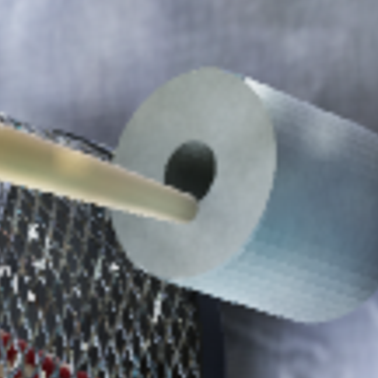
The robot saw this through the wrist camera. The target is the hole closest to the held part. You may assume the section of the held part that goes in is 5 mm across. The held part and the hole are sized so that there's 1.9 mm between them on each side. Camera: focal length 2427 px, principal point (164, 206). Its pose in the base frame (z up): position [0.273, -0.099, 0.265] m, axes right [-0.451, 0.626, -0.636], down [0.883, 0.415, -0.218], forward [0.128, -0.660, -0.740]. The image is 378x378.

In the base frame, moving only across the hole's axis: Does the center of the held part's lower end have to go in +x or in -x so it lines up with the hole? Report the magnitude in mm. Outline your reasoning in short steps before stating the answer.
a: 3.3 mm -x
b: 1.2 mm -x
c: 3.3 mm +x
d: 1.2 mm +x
Move down in the image ≈ -4.5 mm, along [0.98, 0.18, 0.00]
Move away from the camera ≈ 6.2 mm, along [0.18, -0.98, 0.00]
x: -4.5 × 0.98 + 6.2 × 0.18 = -3.3 mm
So: a

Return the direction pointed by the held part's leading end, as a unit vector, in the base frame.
[0.04, -0.27, -0.96]

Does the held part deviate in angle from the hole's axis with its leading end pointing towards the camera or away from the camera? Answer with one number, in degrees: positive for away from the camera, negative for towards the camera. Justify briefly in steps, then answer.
If it were straight, the held part would be seen about 42° from end-on
It's seen about 26° from end-on
Its rear end leans 42 - 26 = 16° towards the camera, so its leading end points away from the camera
So: 16

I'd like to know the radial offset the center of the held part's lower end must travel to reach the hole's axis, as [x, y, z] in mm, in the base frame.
[-3.4, -6.9, 0.0]

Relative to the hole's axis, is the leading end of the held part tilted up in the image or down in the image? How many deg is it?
1° up

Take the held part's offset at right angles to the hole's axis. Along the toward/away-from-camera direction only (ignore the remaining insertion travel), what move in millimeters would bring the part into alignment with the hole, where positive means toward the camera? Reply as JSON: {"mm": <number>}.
{"mm": -6.2}
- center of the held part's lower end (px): (187, 209)
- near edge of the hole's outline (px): (213, 181)
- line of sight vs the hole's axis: 42°
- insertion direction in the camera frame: [0.64, 0.22, 0.74]
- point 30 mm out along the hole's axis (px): (34, 117)
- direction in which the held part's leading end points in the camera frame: [0.43, 0.13, 0.89]
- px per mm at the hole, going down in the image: 7.7
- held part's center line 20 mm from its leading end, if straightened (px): (84, 174)
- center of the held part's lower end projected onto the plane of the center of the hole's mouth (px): (211, 218)
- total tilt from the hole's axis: 16°
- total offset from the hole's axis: 7.7 mm
